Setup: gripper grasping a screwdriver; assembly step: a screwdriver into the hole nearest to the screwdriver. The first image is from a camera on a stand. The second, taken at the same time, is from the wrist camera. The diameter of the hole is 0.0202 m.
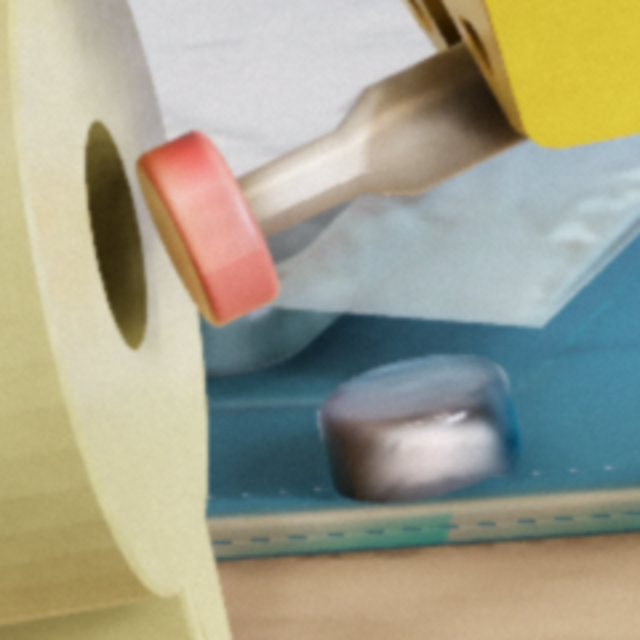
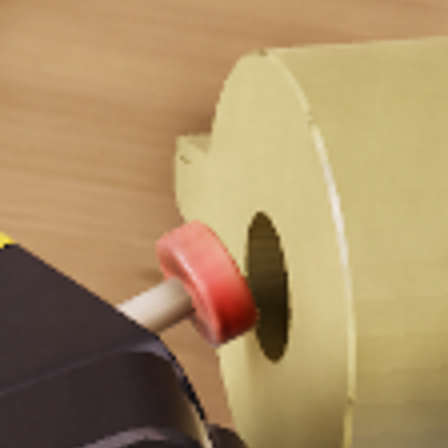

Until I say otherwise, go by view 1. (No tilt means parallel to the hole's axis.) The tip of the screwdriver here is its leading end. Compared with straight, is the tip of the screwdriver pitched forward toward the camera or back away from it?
The tip is pitched forward toward the camera.

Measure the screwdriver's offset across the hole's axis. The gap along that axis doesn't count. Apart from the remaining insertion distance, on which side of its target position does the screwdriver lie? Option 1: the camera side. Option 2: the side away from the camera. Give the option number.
1

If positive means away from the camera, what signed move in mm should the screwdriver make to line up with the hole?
+1.7 mm

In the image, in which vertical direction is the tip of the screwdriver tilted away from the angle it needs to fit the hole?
Down

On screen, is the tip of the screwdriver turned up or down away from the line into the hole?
down

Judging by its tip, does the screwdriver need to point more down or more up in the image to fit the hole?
up

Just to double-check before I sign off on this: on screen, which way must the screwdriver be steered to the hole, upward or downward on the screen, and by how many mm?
Upward, 1.6 mm

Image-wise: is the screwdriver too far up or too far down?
Too far down
